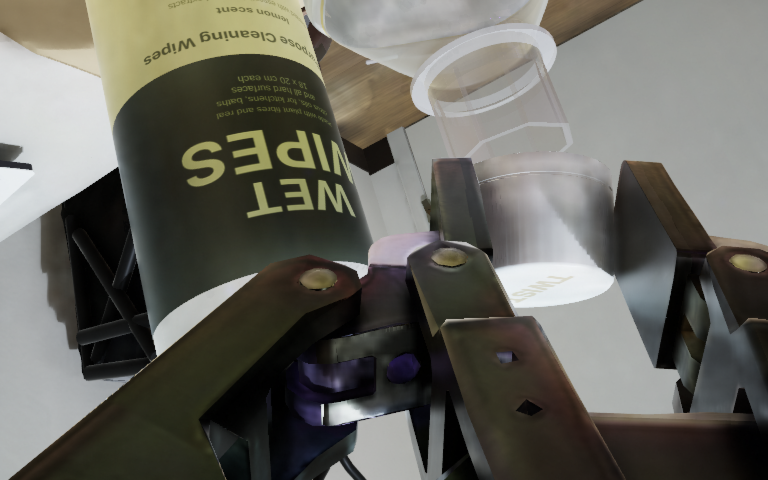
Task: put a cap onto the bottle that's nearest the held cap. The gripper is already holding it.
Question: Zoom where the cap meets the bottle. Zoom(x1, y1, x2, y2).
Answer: zoom(380, 40, 720, 380)
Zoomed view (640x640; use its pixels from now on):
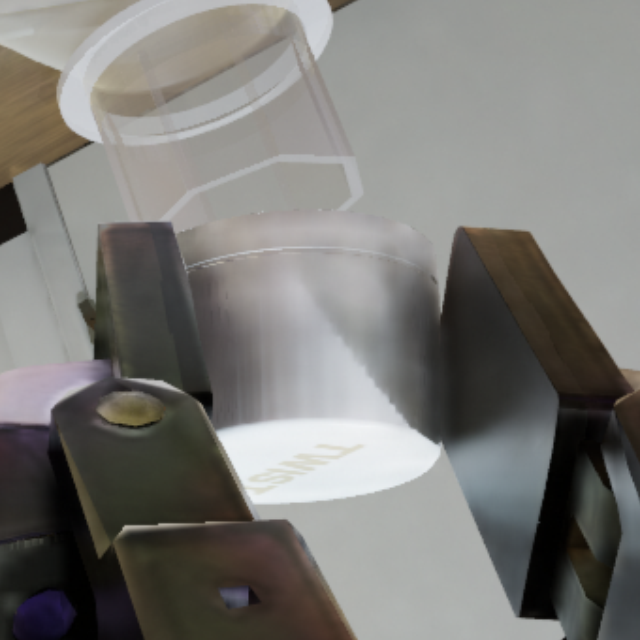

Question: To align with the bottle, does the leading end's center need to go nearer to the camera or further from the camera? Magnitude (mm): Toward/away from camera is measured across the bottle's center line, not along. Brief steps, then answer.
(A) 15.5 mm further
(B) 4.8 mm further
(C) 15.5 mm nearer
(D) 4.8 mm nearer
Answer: Leading end at (280, 272), bottle at (253, 217)
Gap along the axis ≈ 9.2 mm
Pushed straight on, it lands at (252, 198)
Its miss has a component of 17.9 px nearer to the camera
Scale that way ≈ 3.75 px/mm
Offset = 17.9 / 3.75 = 4.8 mm
Answer: B

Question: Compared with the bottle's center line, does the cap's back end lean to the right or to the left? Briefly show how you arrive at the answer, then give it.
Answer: Leading end at (280, 272)
20 mm back along its center line: (293, 452)
If it were straight, that would be at (345, 442)
The difference has a component of 52.4 px to the left
At about 9.91 px/mm, that's 52.4 / 9.91 = 5.3 mm
Its back end leans asin(5.3 / 20) = 15° that way, so its leading end points to the right
Answer: Left

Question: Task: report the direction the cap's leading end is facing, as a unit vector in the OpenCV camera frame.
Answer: [-0.01, -0.94, 0.33]

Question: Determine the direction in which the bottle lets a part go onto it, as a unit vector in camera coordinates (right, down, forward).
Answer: [-0.27, -0.89, 0.37]

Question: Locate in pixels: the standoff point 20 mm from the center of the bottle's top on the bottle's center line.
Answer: (314, 378)
